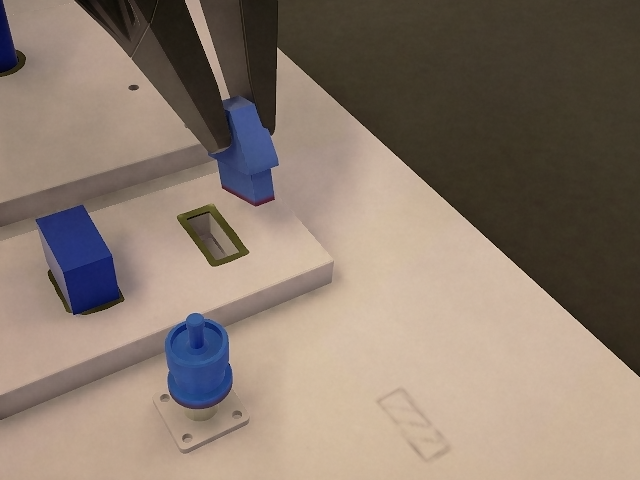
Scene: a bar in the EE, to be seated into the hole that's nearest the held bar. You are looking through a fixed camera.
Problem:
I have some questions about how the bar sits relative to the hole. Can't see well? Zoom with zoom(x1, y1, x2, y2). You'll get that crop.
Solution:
zoom(90, 40, 330, 280)
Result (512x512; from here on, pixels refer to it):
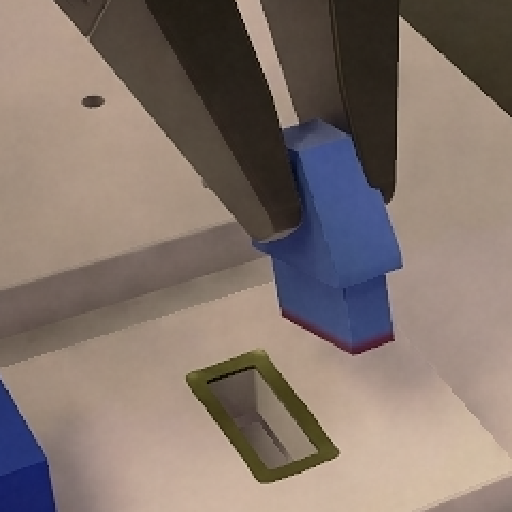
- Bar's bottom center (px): [336, 328]
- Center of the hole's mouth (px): [261, 415]
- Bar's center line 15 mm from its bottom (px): [321, 220]
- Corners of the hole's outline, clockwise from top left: [203, 380], [254, 363], [321, 451], [268, 471]
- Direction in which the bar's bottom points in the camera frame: [0.08, 0.88, 0.47]
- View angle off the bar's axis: 66°
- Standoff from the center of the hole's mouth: 8.8 mm
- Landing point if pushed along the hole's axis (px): [337, 378]
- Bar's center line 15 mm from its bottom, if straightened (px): [335, 235]
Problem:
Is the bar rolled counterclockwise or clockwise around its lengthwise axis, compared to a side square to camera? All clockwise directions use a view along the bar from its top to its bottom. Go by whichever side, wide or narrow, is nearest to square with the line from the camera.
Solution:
Counterclockwise
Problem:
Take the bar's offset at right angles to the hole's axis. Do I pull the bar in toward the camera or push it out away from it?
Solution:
Pull it in toward the camera, 6.9 mm.
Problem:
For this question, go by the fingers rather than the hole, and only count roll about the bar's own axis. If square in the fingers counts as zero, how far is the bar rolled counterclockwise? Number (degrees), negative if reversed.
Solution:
8
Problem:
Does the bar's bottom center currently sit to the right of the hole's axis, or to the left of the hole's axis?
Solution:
Right
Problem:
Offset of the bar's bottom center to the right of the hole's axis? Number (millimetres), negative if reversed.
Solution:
10.1
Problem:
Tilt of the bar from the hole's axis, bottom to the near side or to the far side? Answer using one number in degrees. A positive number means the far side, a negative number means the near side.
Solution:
-16
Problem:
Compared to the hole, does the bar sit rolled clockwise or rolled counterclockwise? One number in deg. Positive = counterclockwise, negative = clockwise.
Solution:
6
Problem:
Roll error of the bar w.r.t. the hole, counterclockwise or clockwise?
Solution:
Counterclockwise
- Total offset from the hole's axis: 12.2 mm
